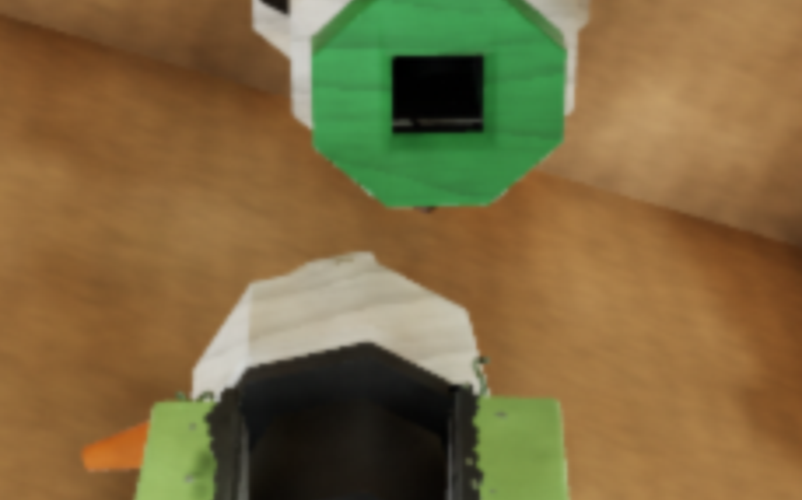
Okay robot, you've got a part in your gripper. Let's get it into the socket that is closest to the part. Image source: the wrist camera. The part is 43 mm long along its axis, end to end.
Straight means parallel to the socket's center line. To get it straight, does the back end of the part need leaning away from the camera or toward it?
Away from the camera
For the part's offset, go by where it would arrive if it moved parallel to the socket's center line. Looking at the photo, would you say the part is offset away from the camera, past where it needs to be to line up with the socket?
Yes
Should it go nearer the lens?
Yes
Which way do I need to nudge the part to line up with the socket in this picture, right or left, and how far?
Right, 10.7 mm
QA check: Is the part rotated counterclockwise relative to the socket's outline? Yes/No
Yes
